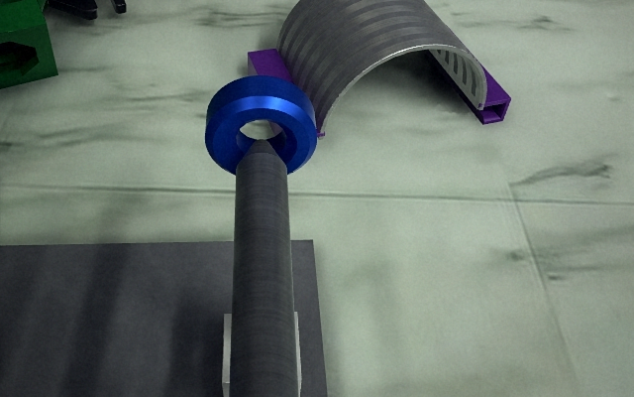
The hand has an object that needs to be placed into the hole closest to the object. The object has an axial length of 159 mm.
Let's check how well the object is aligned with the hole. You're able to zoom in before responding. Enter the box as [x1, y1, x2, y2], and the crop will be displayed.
[170, 50, 370, 250]
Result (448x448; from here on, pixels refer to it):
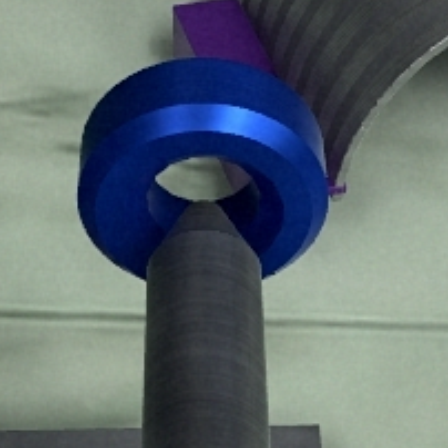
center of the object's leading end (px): x=203, y=212
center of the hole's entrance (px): x=204, y=215
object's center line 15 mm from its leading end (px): x=204, y=311
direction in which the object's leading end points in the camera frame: [-0.07, -0.73, 0.68]
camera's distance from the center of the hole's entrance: 14.7 cm
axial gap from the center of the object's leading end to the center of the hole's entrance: 0.3 mm
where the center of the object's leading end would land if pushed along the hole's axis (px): x=203, y=211
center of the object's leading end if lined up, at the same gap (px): x=204, y=217
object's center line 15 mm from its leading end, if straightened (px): x=205, y=311
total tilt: 1°
